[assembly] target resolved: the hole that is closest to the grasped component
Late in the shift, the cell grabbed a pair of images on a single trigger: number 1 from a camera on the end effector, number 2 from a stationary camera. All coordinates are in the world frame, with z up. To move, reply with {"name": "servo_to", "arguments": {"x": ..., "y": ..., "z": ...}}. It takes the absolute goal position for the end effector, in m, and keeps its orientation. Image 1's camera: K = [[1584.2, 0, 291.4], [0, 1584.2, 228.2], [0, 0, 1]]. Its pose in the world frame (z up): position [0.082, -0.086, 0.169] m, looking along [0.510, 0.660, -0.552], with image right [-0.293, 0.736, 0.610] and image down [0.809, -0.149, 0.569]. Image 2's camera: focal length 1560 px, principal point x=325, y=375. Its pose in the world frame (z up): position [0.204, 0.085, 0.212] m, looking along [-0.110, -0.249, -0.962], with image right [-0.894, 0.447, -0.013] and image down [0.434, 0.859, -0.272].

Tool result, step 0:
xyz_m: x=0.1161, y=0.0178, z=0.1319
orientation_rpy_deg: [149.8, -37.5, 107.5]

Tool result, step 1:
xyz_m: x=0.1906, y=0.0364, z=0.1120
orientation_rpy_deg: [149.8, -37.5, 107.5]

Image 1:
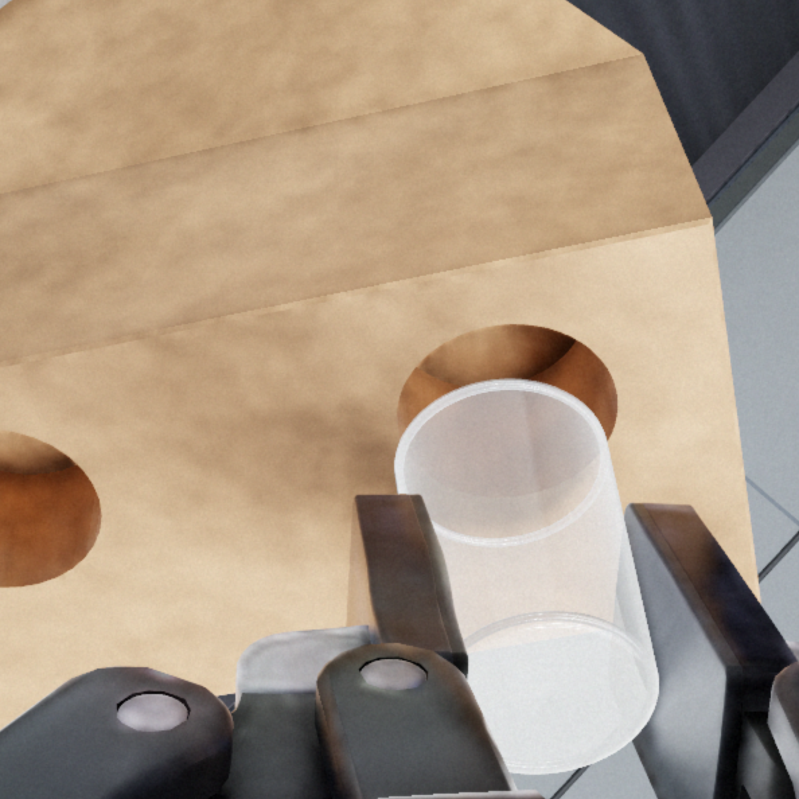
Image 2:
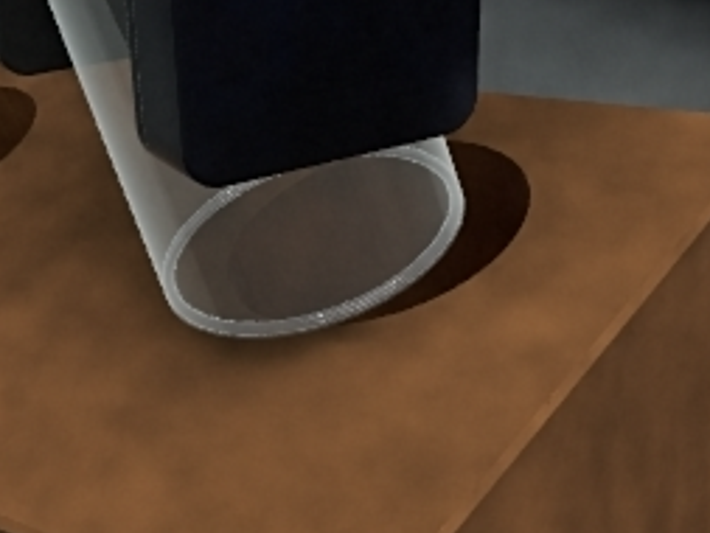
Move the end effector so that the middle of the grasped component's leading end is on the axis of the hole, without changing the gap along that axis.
{"name": "servo_to", "arguments": {"x": 0.1853, "y": 0.0356, "z": 0.1113}}

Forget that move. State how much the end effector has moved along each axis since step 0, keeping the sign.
x=0.0745, y=0.0186, z=-0.0199

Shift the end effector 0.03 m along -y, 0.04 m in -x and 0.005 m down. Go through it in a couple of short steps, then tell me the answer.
Now at x=0.1906, y=0.0364, z=0.1120
Move by x=-0.0400, y=-0.0300, z=-0.0050
x: 0.1906 - 0.0400 = 0.1506
y: 0.0364 - 0.0300 = 0.0064
z: 0.1120 - 0.0050 = 0.1070
Final answer: {"name": "servo_to", "arguments": {"x": 0.1506, "y": 0.0064, "z": 0.1070}}
